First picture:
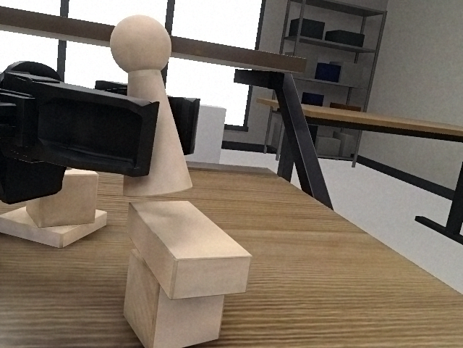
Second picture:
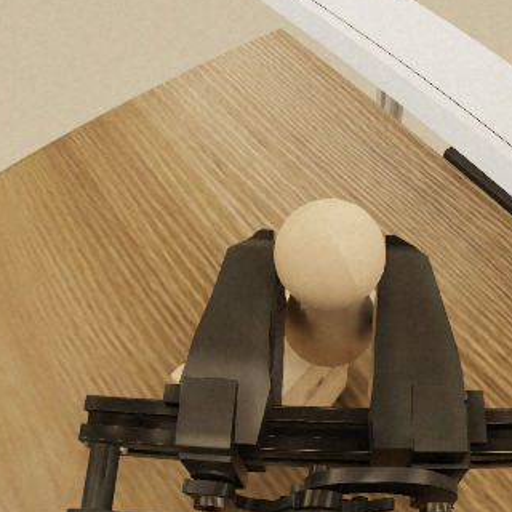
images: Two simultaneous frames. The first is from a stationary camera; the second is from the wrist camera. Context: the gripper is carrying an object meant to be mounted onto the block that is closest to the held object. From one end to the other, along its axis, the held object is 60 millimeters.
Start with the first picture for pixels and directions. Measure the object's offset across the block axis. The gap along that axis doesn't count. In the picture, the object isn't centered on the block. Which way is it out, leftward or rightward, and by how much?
Leftward, 10.8 mm
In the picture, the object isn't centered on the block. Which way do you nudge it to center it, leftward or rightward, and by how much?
Rightward, 10.8 mm
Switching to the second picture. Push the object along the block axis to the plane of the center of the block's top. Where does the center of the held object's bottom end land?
(329, 347)
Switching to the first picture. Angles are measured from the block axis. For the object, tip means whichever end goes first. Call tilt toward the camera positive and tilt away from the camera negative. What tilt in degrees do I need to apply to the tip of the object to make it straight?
-7°
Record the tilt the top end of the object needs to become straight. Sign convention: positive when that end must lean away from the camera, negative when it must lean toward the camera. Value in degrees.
-7°
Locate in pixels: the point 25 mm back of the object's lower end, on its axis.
(149, 120)
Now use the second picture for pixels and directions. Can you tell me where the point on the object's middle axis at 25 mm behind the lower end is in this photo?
(329, 293)
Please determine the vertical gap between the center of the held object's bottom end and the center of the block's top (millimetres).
15.2
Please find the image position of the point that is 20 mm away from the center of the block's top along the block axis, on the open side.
(274, 296)
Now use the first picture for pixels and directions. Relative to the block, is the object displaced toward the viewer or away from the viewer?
Toward the viewer
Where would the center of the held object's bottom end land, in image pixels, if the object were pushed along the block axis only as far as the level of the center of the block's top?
(153, 231)
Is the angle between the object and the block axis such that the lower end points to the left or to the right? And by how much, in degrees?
13° right
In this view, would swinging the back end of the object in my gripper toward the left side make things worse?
Yes
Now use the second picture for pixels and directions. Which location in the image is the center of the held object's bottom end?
(329, 321)
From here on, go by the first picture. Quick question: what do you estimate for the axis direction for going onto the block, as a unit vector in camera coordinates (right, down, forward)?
[-0.14, 0.97, 0.21]
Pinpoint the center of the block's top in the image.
(183, 225)
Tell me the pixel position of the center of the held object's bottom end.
(158, 191)
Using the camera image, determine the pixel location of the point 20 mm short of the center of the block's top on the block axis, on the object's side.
(190, 175)
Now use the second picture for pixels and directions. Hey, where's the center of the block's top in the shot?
(278, 333)
